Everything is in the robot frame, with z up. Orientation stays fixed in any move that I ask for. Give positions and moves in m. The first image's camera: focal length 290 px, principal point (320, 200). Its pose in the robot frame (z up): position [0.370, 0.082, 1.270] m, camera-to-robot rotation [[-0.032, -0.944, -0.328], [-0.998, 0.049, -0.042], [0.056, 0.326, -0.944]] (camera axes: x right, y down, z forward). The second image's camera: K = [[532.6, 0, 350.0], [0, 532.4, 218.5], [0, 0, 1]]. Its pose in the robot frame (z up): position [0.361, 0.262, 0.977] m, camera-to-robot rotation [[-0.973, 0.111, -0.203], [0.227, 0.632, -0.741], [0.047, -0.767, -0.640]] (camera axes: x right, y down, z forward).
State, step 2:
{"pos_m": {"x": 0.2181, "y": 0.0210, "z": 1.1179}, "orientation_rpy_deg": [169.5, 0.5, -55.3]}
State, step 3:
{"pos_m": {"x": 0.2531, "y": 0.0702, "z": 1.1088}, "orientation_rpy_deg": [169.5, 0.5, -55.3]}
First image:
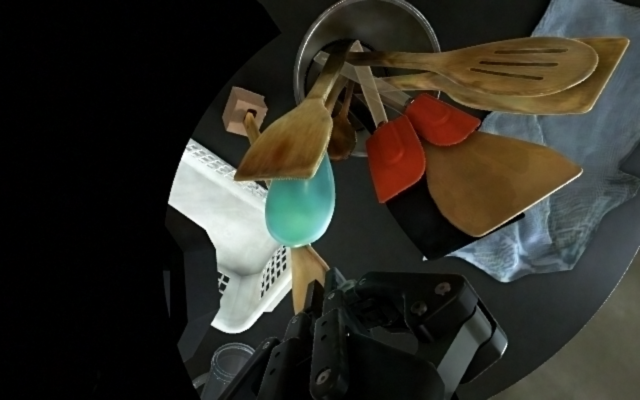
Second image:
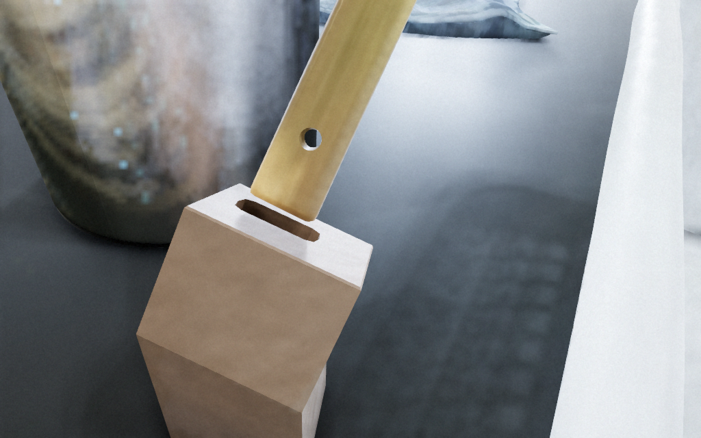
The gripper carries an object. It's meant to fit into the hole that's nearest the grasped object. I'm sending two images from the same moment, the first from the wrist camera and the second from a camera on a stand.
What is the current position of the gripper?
{"x": 0.2531, "y": 0.0702, "z": 1.1088}

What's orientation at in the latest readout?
[169.5, 0.5, -55.3]

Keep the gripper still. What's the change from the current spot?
{"x": 0.0000, "y": 0.0000, "z": 0.0000}
